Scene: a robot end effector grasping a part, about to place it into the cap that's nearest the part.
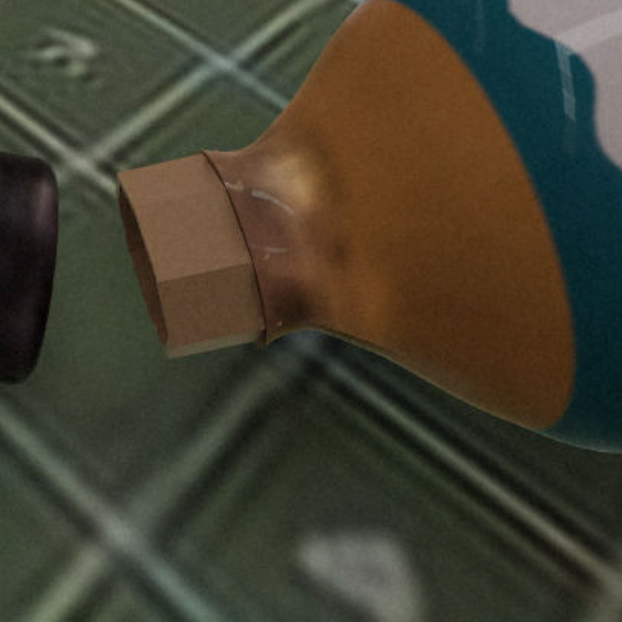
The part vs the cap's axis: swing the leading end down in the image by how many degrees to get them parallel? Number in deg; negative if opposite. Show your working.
Leading end at [141, 264]
50 mm back along its center line: [520, 184]
If it were straight, that would be at [529, 336]
The difference has a component of 147.6 px up in the image
At about 7.91 px/mm, that's 147.6 / 7.91 = 18.7 mm
Its back end leans asin(18.7 / 50) = 22° that way, so its leading end points down in the image
Final answer: -22

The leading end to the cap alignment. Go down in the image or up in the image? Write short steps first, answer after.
Leading end at [141, 264], cap at [39, 270]
Gap along the axis ≈ 13.2 mm
Pushed straight in, it lands at [43, 246]
Its miss has a component of 23.7 px up in the image
Scale that way ≈ 7.63 px/mm
Offset = 23.7 / 7.63 = 3.1 mm
Final answer: down

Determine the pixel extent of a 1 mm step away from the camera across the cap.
1.0
